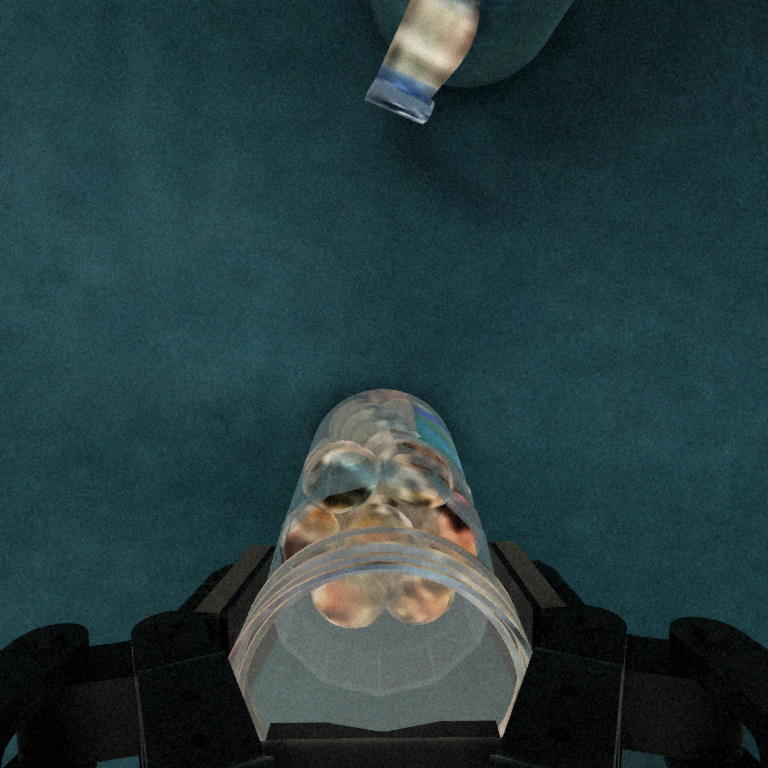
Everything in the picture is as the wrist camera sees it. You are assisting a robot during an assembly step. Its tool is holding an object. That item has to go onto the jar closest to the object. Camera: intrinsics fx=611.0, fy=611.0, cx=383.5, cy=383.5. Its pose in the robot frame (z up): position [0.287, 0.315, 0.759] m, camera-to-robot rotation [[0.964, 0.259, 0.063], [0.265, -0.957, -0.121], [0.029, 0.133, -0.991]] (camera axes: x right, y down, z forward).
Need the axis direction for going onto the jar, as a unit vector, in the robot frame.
[0.00, 0.00, -1.00]

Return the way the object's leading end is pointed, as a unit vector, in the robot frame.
[0.02, -0.03, -1.00]

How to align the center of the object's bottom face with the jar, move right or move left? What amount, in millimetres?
1 mm right

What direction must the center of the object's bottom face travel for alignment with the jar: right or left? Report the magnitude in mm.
1 mm right

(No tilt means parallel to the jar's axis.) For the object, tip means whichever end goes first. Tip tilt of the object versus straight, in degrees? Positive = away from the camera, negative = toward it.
+2°

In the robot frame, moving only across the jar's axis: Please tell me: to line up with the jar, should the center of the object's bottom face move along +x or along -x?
-x

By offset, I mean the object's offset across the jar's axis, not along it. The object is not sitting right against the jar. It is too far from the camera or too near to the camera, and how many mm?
Too far from the camera, by 9 mm.

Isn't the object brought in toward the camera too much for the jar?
No

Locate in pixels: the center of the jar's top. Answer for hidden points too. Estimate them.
x=381, y=589

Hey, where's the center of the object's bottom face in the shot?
x=382, y=662

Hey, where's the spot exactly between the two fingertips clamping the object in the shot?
x=383, y=584

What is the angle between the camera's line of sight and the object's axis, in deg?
30

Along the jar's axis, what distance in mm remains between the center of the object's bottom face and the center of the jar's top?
12 mm

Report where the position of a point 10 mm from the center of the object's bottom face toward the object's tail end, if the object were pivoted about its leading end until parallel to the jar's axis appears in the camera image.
x=384, y=695

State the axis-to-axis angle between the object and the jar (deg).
2
